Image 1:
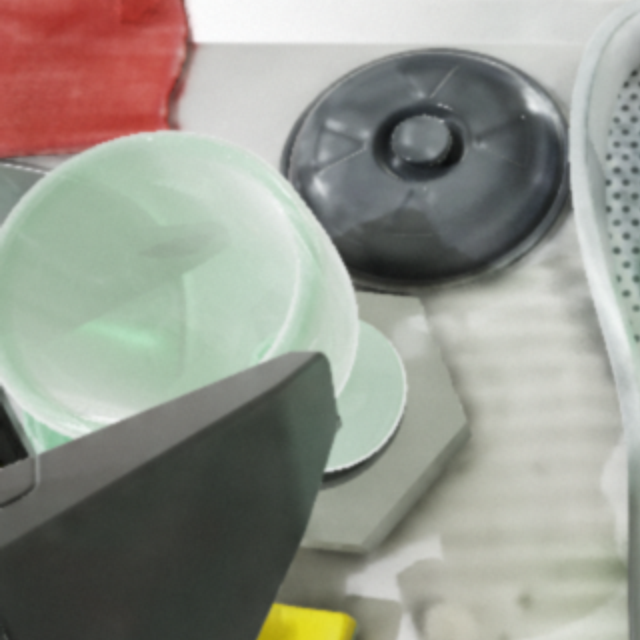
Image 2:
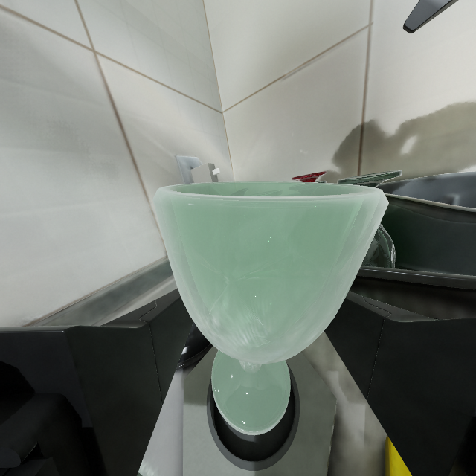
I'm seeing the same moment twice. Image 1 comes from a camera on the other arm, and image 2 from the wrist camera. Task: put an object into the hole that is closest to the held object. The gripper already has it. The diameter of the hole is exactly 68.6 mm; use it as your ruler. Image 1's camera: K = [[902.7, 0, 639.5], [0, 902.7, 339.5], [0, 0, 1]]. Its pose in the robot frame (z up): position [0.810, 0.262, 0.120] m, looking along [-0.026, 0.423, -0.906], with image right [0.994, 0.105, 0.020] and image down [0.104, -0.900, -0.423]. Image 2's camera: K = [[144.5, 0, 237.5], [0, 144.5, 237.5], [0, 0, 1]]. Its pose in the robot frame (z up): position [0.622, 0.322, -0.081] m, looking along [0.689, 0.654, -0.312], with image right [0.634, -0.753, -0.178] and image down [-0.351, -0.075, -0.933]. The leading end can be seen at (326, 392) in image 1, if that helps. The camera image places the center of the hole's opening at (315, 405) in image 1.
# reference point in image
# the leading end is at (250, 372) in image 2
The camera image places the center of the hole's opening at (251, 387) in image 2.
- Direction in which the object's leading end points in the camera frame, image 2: [0.01, 0.92, 0.40]
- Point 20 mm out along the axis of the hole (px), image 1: (300, 387)
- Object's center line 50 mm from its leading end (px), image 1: (285, 366)
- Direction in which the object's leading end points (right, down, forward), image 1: [-0.04, 0.24, 0.97]
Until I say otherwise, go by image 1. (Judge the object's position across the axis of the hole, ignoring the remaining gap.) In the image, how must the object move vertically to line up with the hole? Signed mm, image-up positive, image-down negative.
-3 mm
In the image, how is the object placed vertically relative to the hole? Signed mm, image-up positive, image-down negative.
+3 mm
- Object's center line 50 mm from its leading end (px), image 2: (251, 335)
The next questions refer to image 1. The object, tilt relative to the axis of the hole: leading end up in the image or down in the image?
Up
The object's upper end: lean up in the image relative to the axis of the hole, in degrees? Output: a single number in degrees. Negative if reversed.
-11
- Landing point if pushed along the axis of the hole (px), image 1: (331, 398)
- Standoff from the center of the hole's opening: 7 mm
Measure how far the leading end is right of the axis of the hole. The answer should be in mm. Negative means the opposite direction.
6
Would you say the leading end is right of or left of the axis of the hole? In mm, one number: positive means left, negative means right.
-6
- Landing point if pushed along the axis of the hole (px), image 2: (251, 377)
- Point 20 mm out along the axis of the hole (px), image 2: (247, 372)
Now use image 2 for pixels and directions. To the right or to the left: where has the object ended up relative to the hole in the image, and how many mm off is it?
To the right, 2 mm
